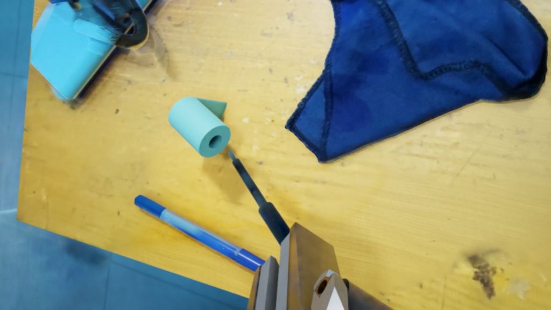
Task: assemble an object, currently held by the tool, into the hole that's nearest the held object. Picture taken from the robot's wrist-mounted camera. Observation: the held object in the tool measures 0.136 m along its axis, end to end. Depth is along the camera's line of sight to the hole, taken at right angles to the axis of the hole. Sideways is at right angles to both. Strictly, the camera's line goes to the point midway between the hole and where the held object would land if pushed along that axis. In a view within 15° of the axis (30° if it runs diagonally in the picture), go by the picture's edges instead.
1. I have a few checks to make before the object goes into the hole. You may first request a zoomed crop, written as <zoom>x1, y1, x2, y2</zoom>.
<zoom>190, 110, 290, 210</zoom>
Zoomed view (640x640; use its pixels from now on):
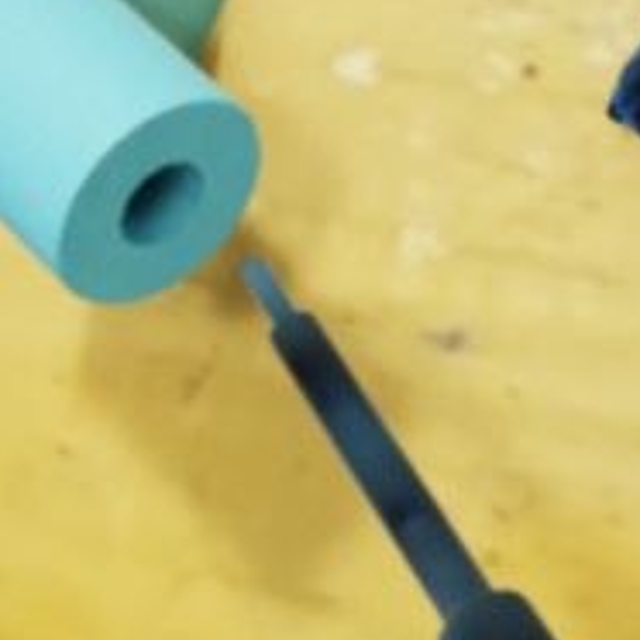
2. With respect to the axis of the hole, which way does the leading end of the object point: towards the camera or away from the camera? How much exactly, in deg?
Away, 11 degrees
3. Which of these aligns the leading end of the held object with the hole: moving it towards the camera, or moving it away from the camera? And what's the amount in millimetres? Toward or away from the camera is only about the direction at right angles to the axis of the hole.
Away, 1.3 mm
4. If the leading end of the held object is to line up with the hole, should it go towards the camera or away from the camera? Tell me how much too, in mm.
Away, 1.3 mm
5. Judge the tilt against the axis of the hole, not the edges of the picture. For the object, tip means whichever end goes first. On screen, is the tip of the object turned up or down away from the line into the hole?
up
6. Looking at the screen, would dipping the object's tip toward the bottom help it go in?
Yes
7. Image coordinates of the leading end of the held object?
(253, 268)
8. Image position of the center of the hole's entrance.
(162, 204)
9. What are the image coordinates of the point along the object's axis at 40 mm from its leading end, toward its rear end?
(450, 566)
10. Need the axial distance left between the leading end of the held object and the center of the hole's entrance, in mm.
13.1 mm
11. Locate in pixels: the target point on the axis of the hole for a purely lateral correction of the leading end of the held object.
(247, 285)
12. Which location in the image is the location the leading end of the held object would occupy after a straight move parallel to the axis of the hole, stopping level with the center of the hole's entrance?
(167, 187)
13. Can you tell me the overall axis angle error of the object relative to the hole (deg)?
14 degrees
